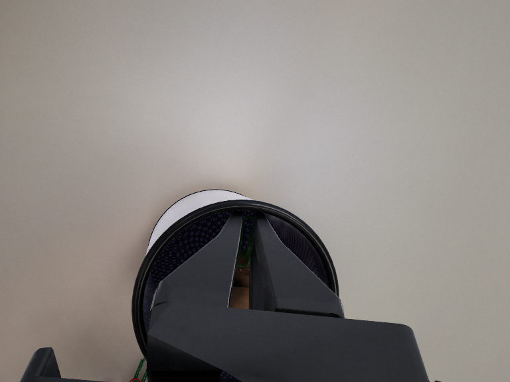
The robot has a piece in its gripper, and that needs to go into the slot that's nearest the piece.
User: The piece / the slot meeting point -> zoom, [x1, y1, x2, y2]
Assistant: [180, 190, 280, 290]
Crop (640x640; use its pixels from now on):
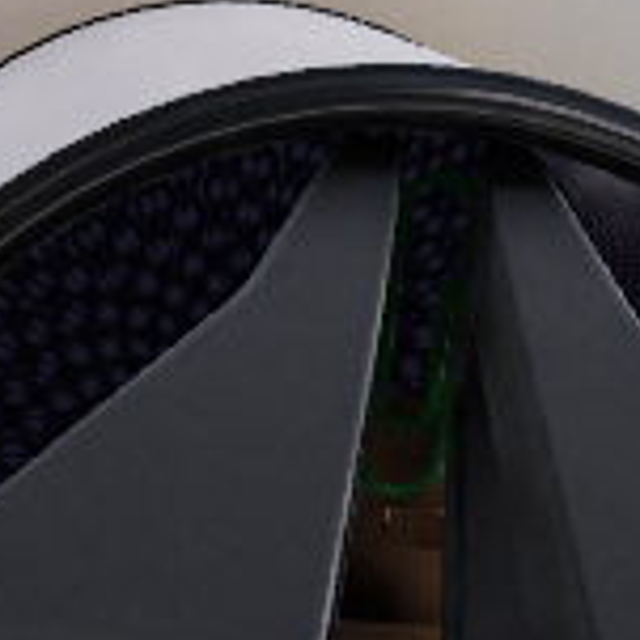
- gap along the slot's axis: 2.4 mm
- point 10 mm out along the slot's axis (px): (475, 416)
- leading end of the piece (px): (391, 497)
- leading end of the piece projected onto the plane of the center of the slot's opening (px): (389, 524)
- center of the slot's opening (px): (461, 531)
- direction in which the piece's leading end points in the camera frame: [-0.12, 0.91, 0.40]
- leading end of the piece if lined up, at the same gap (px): (464, 504)
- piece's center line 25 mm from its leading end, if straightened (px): (423, 197)
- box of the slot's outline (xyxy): [382, 505, 541, 557]
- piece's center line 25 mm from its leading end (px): (430, 199)
